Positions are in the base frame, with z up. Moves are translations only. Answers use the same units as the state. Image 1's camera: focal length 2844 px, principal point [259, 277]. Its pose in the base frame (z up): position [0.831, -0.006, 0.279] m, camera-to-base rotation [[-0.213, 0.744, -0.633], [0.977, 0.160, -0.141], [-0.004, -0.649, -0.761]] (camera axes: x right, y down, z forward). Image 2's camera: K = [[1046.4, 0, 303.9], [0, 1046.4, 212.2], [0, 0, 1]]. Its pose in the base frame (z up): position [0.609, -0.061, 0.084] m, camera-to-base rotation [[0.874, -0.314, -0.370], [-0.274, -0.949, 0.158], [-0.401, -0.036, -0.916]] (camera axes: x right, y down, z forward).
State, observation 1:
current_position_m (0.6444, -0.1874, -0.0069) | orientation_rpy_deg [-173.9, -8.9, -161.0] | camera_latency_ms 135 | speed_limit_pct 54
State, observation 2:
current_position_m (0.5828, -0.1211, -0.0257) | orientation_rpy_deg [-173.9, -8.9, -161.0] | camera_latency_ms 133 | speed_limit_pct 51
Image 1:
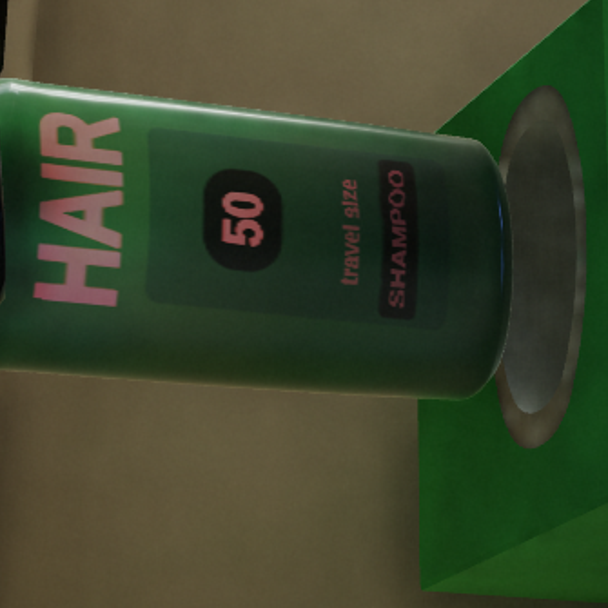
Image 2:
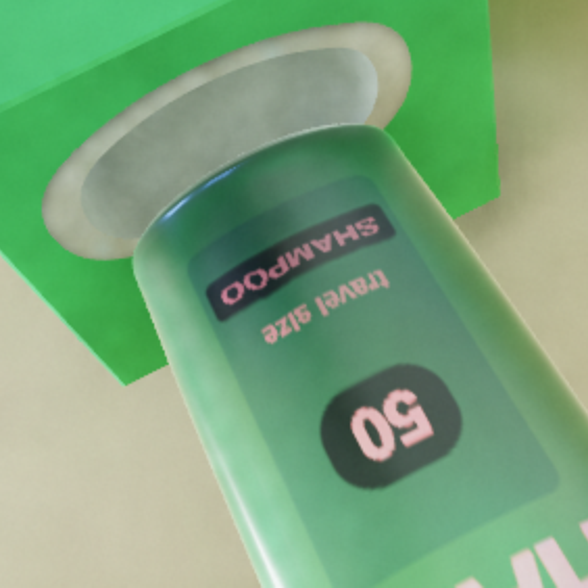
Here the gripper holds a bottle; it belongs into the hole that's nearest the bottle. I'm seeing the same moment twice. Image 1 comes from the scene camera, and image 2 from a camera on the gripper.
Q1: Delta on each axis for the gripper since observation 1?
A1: (-0.0616, 0.0663, -0.0188)
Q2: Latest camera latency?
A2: 133 ms
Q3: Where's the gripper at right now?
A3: (0.5828, -0.1211, -0.0257)
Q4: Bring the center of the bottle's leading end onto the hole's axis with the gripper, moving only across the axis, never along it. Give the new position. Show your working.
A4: Now at (0.5828, -0.1211, -0.0257)
Move by (0.0015, 0.0020, 0.0043)
x: 0.5828 + 0.0015 = 0.5843
y: -0.1211 + 0.0020 = -0.1191
z: -0.0257 + 0.0043 = -0.0214
So: (0.5843, -0.1191, -0.0214)
